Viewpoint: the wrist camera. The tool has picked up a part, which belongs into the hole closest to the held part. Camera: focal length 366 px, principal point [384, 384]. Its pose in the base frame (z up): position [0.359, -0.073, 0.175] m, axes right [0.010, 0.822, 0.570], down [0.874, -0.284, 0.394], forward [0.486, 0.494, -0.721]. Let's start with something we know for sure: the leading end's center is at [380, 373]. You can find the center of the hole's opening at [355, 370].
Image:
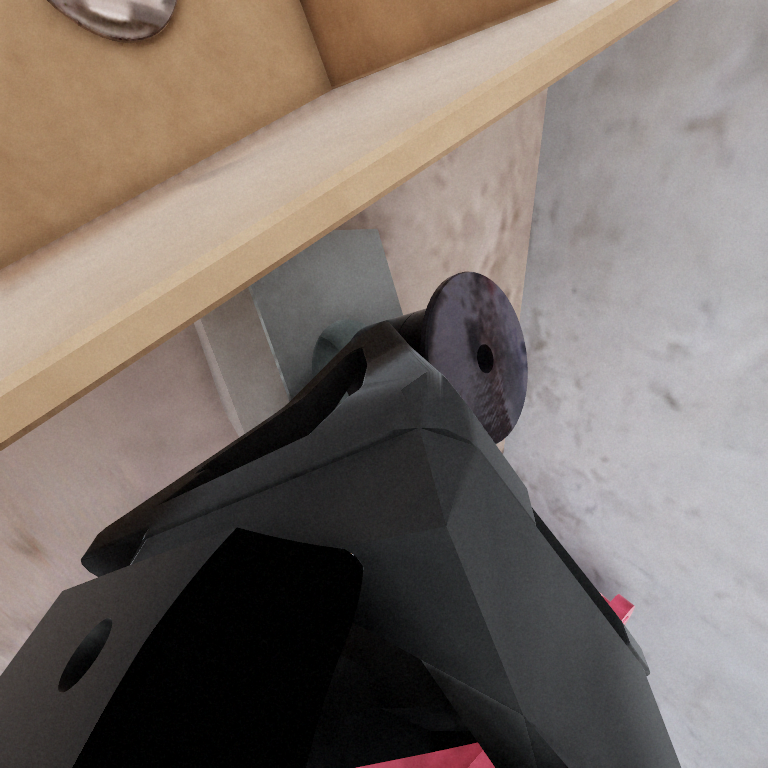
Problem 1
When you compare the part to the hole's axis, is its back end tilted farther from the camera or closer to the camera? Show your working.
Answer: If it were straight, the part would be seen about 45° from end-on
It's seen about 42° from end-on
Its back end leans 45 - 42 = 3° closer to the camera, so its leading end points farther from the camera
So: Closer

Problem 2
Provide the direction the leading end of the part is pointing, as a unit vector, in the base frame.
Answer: [0.42, -0.20, -0.89]

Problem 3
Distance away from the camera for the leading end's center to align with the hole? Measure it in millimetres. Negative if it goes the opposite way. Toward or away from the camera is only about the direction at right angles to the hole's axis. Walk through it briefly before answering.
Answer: Leading end at [380, 373], hole at [355, 370]
Gap along the axis ≈ 6.7 mm
Pushed straight in, it lands at [368, 375]
Its miss has a component of 11.1 px farther from the camera
Scale that way ≈ 2.0 px/mm
Offset = 11.1 / 2.0 = 5.6 mm
So: -5.6

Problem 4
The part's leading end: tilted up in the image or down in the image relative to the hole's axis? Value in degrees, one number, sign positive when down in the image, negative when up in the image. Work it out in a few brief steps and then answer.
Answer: Leading end at [380, 373]
30 mm back along its center line: [446, 364]
If it were straight, that would be at [449, 360]
The difference has a component of 2.8 px down in the image
At about 3.31 px/mm, that's 2.8 / 3.31 = 0.8 mm
Its back end leans asin(0.8 / 30) = 2° that way, so its leading end points up in the image
So: -2

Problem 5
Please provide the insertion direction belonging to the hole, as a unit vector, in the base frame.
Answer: [0.43, -0.26, -0.86]

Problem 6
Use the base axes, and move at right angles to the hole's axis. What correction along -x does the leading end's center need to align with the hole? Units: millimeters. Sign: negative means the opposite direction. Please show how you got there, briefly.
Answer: Move down in the image ≈ -2.6 mm, along [0.88, -0.10, 0.47]
Move farther from the camera ≈ -5.5 mm, along [0.21, 0.96, -0.19]
x: -2.6 × 0.88 + -5.5 × 0.21 = -3.4 mm
So: 3.4

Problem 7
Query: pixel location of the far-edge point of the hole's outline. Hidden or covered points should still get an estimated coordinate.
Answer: [390, 364]

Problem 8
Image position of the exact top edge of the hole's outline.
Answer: [345, 319]

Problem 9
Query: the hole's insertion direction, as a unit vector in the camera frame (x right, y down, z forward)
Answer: [-0.70, 0.11, 0.70]

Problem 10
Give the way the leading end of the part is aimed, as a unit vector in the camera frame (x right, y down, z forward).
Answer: [-0.66, 0.07, 0.74]

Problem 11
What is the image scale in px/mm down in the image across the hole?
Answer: 2.8
